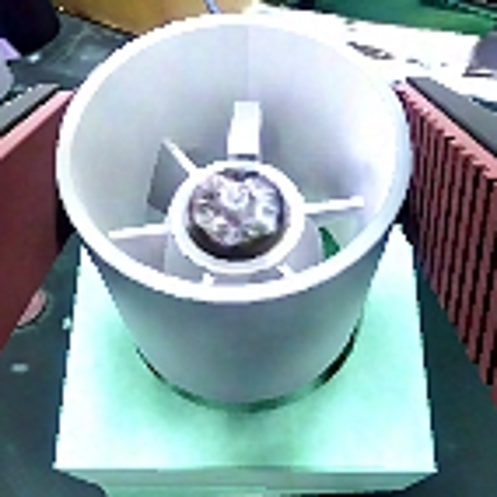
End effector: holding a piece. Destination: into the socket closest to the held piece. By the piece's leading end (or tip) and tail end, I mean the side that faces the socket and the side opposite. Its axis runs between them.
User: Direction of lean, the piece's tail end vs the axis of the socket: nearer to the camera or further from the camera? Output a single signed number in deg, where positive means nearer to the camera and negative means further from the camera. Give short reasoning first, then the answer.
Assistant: If it were straight, the piece would be seen about 22° from end-on
It's seen about 25° from end-on
Its tail end leans 25 - 22 = 3° further from the camera, so its leading end points nearer to the camera
Final answer: -3
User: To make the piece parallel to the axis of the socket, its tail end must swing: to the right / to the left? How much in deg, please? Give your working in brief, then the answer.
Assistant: Leading end at (240, 285)
50 mm back along its center line: (233, 157)
If it were straight, that would be at (225, 170)
The difference has a component of 9.4 px to the right
At about 6.03 px/mm, that's 9.4 / 6.03 = 1.6 mm
Its tail end leans asin(1.6 / 50) = 2° that way, so its leading end points to the left
Final answer: Left, 2 degrees
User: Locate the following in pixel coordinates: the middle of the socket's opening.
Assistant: (244, 291)
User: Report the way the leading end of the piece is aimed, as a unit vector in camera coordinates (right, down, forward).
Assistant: [0.03, 0.47, 0.88]
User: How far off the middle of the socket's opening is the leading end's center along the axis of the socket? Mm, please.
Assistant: 3.5 mm
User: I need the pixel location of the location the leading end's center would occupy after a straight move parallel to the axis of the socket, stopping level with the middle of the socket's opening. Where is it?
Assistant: (241, 290)
